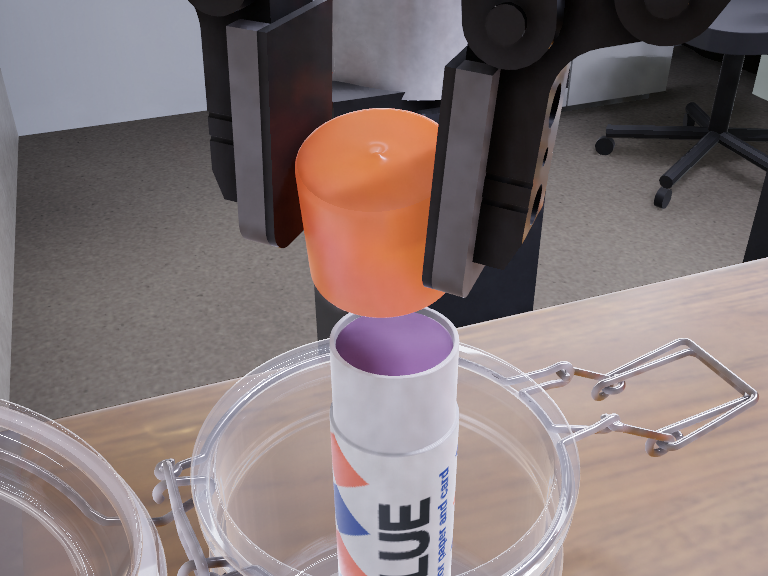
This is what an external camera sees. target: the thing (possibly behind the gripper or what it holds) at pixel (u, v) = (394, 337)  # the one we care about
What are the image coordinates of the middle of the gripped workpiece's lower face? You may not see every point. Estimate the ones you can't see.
(384, 261)

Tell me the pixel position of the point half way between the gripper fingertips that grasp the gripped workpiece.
(373, 209)

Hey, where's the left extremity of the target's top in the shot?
(329, 337)

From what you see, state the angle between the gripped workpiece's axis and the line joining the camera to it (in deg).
43.5°

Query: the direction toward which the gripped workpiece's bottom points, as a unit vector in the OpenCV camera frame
[0.05, 0.66, 0.75]

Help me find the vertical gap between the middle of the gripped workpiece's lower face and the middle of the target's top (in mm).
16.6 mm

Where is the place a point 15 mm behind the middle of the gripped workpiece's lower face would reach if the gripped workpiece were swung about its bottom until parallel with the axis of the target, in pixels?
(383, 186)

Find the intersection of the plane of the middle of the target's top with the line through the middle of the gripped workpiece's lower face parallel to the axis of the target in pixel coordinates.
(384, 334)

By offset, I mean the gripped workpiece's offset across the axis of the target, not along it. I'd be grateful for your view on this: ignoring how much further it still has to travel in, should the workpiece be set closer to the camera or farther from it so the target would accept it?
closer

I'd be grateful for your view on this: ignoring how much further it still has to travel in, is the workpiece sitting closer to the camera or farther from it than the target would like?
farther

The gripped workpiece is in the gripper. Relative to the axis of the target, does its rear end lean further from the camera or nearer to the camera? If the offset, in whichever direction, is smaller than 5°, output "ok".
Nearer

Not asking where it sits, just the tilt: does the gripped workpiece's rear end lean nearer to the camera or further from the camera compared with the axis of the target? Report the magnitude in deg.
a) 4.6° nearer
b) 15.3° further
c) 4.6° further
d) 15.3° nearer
d

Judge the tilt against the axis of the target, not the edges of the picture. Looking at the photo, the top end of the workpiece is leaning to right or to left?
left

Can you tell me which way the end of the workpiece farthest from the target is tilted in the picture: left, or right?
Left

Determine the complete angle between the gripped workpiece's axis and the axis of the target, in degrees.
15.5°
